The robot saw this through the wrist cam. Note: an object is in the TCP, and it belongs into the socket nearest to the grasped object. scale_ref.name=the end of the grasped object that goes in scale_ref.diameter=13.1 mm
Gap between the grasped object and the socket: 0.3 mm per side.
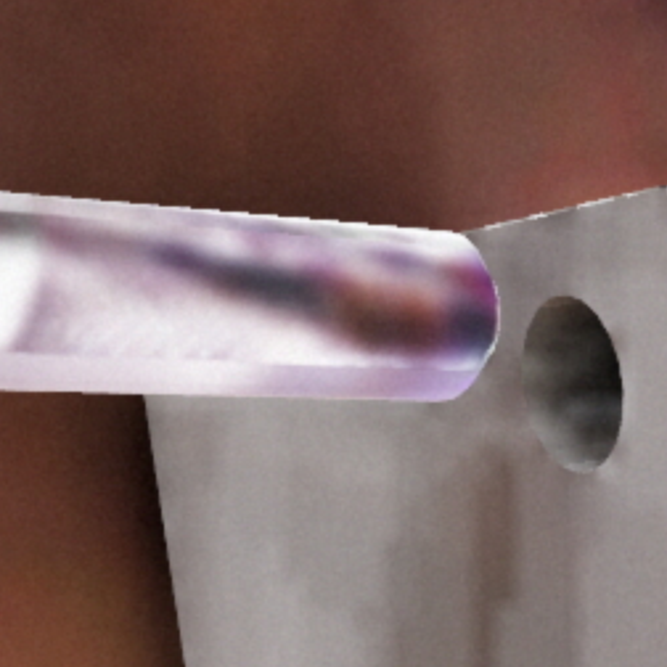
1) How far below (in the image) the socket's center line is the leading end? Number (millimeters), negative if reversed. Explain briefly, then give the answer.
Leading end at (469, 318), socket at (571, 384)
Gap along the axis ≈ 5.4 mm
Pushed straight in, it lands at (528, 310)
Its miss has a component of 78.9 px toward the top of the picture
Scale that way ≈ 12.89 px/mm
Offset = 78.9 / 12.89 = 6.1 mm
Answer: -6.1

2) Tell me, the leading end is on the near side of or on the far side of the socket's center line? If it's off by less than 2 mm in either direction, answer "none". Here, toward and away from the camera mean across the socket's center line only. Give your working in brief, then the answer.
Leading end at (469, 318), socket at (571, 384)
Gap along the axis ≈ 5.4 mm
Pushed straight in, it lands at (528, 310)
Its miss has a component of 31.9 px to the far side
Scale that way ≈ 7.07 px/mm
Offset = 31.9 / 7.07 = 4.5 mm
Answer: far side

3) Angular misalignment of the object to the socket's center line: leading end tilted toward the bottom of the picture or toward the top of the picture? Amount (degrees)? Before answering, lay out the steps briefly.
Leading end at (469, 318)
30 mm back along its center line: (123, 298)
If it were straight, that would be at (113, 364)
The difference has a component of 63.9 px toward the top of the picture
At about 14.11 px/mm, that's 63.9 / 14.11 = 4.5 mm
Its tail end leans asin(4.5 / 30) = 9° that way, so its leading end points toward the bottom of the picture
Answer: 9° down

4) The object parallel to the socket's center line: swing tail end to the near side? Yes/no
no

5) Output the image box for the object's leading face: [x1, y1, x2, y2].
[429, 246, 512, 389]

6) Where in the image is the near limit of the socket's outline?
(622, 377)

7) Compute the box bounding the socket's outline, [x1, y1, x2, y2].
[521, 294, 623, 472]

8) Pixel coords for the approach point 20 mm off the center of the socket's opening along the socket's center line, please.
(345, 417)

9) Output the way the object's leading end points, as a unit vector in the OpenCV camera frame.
[0.76, 0.03, 0.65]
